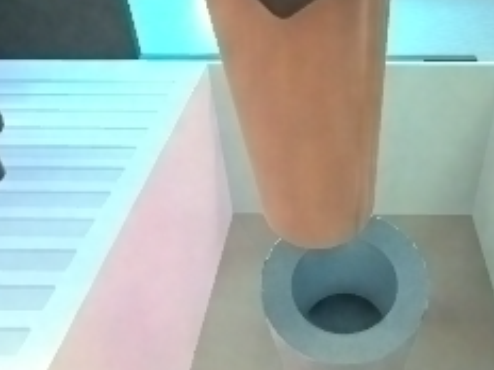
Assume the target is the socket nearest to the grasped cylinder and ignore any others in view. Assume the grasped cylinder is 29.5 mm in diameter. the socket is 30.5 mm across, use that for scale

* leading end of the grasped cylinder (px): (318, 199)
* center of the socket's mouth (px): (344, 284)
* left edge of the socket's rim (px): (290, 286)
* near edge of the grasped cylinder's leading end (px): (319, 249)
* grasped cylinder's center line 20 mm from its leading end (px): (313, 145)
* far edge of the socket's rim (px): (342, 237)
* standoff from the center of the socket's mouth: 17.4 mm
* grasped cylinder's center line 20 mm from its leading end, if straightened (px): (313, 145)
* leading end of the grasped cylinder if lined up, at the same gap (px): (344, 253)
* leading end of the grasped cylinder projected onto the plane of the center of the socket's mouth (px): (320, 234)
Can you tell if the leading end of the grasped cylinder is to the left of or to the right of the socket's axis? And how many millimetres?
6.2 mm left
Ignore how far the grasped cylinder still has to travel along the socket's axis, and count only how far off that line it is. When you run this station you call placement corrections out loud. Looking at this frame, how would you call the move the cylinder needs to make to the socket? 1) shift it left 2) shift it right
2
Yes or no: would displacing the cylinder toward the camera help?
Yes
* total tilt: 1 degree
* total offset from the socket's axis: 17.6 mm
